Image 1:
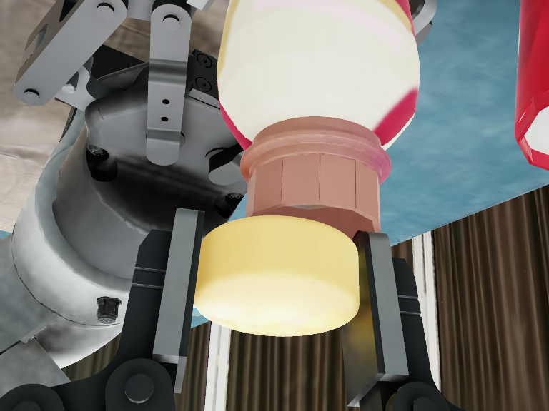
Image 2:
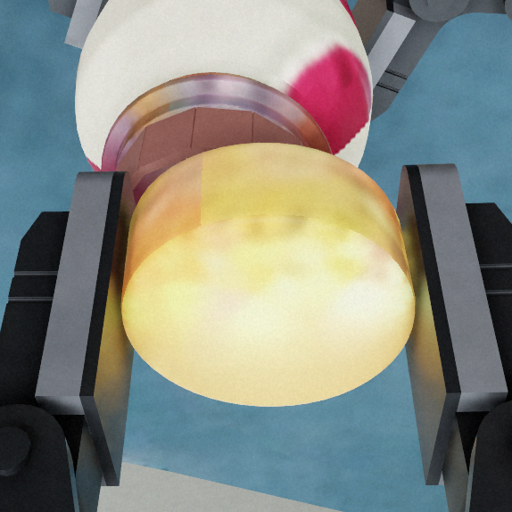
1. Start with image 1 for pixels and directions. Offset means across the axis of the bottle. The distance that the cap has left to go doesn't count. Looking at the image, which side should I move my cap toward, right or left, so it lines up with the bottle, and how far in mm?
Right, 7.7 mm
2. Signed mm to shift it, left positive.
-7.7 mm
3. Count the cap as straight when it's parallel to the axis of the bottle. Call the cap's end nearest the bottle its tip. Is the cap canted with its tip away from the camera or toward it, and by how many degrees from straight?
Tip away from the camera, 7°
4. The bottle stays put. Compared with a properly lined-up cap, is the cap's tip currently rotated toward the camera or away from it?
The tip is rotated 7° away from the camera.
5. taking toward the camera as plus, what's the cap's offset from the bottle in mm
-1.9 mm
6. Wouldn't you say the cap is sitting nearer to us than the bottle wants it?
No
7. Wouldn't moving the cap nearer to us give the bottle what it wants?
Yes
